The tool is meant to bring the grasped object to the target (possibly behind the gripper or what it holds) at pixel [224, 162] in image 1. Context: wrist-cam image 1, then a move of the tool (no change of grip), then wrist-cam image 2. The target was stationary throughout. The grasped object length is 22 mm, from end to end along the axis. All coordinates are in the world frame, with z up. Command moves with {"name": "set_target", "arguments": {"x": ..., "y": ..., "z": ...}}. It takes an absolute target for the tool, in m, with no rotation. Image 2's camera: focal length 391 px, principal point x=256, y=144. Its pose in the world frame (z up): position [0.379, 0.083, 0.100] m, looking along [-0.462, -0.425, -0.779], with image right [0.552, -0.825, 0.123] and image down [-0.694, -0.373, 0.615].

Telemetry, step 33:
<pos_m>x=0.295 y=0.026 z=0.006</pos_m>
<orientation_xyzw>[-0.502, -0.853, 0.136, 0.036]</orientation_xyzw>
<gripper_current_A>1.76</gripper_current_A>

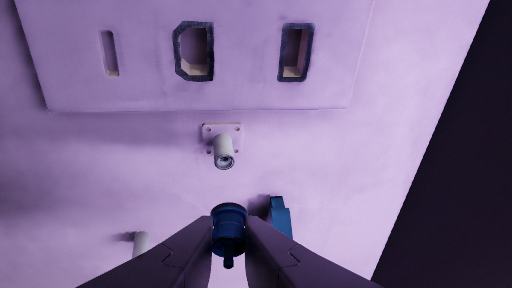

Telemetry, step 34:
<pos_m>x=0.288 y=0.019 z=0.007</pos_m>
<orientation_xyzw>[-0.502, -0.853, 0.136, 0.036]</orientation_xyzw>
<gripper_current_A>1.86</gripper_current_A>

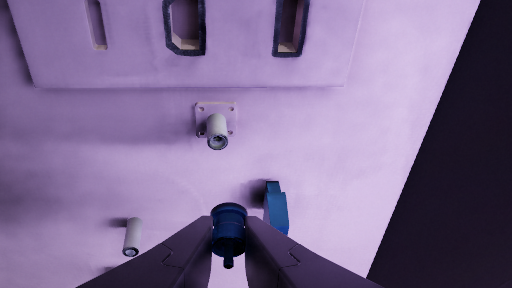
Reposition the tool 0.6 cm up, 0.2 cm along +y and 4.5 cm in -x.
{"name": "set_target", "arguments": {"x": 0.243, "y": 0.021, "z": 0.013}}

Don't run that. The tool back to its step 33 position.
{"name": "set_target", "arguments": {"x": 0.295, "y": 0.026, "z": 0.006}}
